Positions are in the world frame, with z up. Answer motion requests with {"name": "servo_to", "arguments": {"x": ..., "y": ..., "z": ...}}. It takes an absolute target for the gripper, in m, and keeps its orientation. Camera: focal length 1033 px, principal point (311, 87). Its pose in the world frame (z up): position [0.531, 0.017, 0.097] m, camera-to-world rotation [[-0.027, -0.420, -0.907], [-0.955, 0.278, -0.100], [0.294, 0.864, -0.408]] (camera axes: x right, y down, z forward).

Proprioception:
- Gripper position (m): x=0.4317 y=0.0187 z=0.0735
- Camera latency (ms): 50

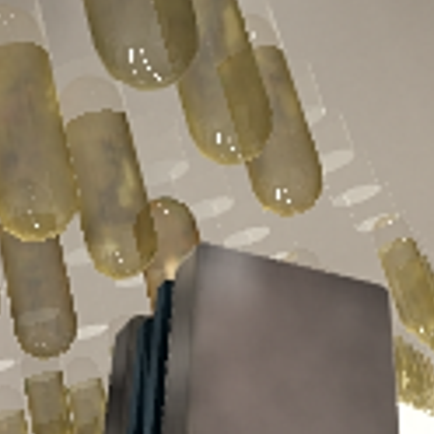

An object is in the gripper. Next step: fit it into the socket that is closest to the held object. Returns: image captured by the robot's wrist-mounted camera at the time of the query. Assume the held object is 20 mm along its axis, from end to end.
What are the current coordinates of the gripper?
x=0.4317 y=0.0187 z=0.0735
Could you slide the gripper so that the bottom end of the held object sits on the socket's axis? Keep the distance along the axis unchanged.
{"name": "servo_to", "arguments": {"x": 0.4278, "y": 0.0183, "z": 0.0735}}
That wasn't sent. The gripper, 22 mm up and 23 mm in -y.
{"name": "servo_to", "arguments": {"x": 0.4317, "y": -0.0043, "z": 0.0955}}
